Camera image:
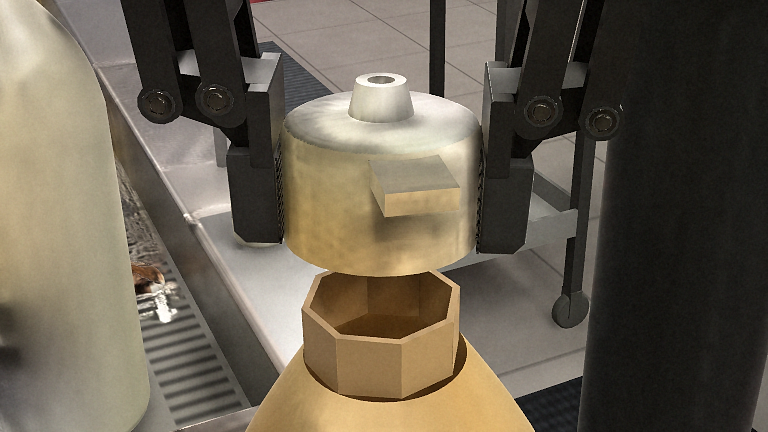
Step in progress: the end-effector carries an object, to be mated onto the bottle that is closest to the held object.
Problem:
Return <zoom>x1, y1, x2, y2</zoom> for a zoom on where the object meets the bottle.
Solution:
<zoom>150, 30, 550, 430</zoom>
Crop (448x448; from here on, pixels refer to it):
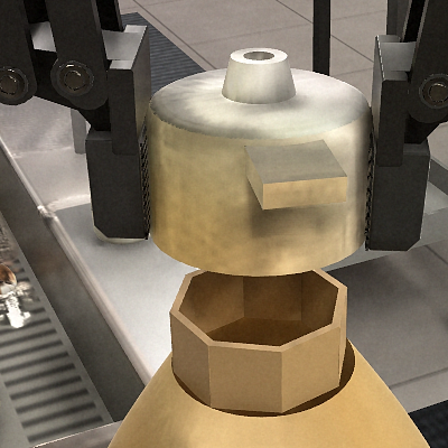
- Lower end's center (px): (258, 231)
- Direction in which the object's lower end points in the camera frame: [0.00, 0.91, 0.40]
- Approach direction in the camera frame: [0.02, 0.88, 0.48]
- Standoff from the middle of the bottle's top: 13 mm
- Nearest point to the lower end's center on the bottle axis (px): (258, 237)
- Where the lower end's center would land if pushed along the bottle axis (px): (260, 293)
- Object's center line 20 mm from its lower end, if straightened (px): (256, 123)
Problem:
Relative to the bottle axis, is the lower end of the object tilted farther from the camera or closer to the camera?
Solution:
Closer
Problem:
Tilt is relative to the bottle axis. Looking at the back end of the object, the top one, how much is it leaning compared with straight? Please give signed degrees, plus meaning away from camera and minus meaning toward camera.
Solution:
+5°
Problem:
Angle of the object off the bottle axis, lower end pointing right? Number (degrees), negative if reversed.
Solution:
-1
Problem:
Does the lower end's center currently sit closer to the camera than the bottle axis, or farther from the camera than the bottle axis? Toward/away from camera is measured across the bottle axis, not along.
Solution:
Farther
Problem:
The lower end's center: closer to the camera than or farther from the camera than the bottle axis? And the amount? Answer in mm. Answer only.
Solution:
2 mm farther
